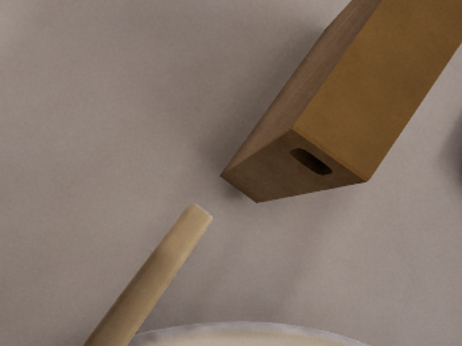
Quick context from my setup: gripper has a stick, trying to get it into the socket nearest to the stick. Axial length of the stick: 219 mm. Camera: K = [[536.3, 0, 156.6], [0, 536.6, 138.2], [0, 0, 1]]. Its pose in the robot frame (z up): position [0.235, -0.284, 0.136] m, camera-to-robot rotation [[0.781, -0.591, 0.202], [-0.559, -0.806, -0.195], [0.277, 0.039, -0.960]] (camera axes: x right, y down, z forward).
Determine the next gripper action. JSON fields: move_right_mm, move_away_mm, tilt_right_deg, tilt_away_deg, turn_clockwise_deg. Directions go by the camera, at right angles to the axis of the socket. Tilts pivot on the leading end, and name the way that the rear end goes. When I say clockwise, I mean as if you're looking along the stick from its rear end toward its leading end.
{"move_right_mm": 8.5, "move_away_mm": 11.3, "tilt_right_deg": 0, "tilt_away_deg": 8, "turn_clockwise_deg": 0}
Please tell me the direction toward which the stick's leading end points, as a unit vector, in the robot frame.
[0.97, 0.22, -0.13]
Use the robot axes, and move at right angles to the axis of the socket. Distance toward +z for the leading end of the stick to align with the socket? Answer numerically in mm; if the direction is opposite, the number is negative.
-6.4
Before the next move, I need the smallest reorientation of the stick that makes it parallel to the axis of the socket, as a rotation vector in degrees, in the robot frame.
[2, -7, 3]
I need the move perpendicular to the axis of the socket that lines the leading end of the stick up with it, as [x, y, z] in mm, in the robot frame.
[3.5, -12.1, -6.4]
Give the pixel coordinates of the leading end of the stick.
(200, 211)
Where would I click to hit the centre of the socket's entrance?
(310, 161)
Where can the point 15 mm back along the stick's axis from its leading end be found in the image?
(131, 307)
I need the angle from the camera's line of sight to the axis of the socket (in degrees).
74.7°
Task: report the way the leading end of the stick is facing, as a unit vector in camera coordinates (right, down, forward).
[0.59, -0.76, 0.28]
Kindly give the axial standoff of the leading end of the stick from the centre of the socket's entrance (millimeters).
17.0 mm
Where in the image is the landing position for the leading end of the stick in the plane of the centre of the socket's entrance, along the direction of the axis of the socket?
(273, 110)
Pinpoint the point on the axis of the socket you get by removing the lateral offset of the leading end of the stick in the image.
(247, 253)
